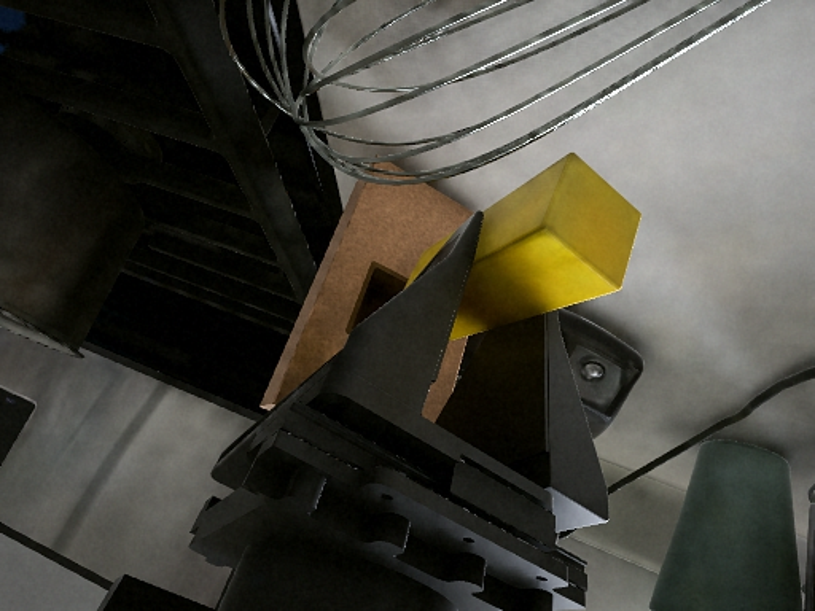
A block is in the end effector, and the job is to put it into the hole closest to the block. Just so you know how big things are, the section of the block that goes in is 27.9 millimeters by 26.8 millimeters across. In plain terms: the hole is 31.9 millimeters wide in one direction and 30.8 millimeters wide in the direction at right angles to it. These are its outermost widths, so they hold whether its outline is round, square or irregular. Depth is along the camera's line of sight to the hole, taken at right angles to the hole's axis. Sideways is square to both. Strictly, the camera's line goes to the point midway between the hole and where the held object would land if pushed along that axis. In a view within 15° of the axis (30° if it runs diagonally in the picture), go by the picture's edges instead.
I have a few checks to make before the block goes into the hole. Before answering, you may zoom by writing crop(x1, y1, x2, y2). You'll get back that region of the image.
crop(320, 130, 660, 470)
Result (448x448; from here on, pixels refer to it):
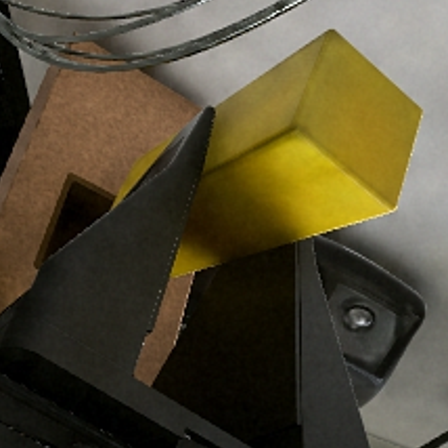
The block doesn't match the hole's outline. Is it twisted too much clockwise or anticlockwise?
clockwise
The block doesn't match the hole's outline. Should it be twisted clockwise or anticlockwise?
anticlockwise
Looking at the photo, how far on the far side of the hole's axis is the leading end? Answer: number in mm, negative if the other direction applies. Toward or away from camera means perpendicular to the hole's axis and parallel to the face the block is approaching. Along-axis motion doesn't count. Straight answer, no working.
9
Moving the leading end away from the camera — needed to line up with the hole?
no
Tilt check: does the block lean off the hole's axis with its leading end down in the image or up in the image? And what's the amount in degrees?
up, 1 degree
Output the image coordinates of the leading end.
[153, 219]
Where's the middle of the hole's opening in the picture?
[99, 241]
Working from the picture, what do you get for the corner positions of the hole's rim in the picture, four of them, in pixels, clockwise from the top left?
[72, 179], [152, 221], [127, 303], [40, 263]
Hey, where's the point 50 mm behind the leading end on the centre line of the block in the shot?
[258, 168]
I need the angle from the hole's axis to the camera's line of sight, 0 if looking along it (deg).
28 degrees
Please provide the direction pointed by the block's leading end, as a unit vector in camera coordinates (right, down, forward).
[-0.45, 0.22, 0.87]
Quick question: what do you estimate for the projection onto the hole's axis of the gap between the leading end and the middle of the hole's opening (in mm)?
20 mm
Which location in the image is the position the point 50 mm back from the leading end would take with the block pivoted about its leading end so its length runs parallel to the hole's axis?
[256, 166]
